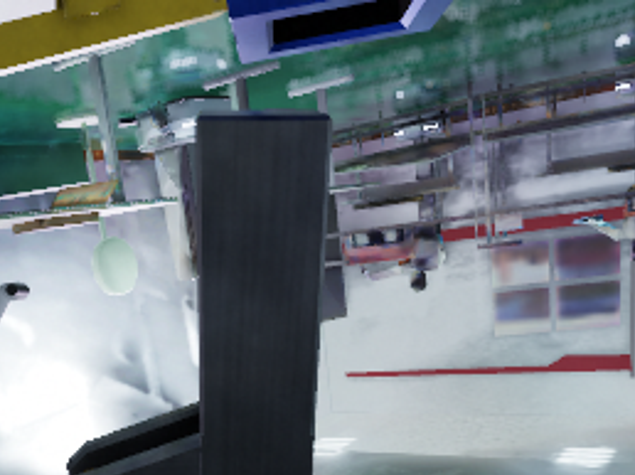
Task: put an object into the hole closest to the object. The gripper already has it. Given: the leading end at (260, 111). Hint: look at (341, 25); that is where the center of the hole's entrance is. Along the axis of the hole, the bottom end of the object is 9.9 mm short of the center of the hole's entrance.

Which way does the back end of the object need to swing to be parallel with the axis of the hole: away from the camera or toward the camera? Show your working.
If it were straight, the object would be seen about 83° from end-on
It's seen about 92° from end-on
Its back end leans 92 - 83 = 9° away from the camera, so its leading end points toward the camera
Answer: toward

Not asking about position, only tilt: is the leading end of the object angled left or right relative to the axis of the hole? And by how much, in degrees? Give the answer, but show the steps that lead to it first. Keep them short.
Leading end at (260, 111)
50 mm back along its center line: (254, 411)
If it were straight, that would be at (297, 422)
The difference has a component of 44.6 px left
At about 5.59 px/mm, that's 44.6 / 5.59 = 8.0 mm
Its back end leans asin(8.0 / 50) = 9° that way, so its leading end points right
Answer: right, 9°

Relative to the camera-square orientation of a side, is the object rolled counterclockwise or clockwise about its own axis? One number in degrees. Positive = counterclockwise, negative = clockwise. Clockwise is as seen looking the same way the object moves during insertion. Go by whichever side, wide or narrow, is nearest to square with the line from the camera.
-3
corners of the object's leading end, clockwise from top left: (197, 109), (317, 109), (334, 114), (194, 115)
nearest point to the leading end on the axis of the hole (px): (348, 97)
